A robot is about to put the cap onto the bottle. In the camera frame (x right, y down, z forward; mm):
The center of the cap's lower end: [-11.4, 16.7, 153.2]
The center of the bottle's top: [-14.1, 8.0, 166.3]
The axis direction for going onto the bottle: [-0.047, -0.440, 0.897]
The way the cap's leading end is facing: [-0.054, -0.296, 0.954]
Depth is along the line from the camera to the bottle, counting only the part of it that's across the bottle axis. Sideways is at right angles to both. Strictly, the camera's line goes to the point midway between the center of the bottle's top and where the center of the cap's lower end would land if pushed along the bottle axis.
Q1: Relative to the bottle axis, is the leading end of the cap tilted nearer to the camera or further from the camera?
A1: Further
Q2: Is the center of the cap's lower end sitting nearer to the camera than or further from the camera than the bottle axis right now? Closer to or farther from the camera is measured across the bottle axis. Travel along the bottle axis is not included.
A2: Further
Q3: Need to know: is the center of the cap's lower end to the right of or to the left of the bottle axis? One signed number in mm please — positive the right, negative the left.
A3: 2
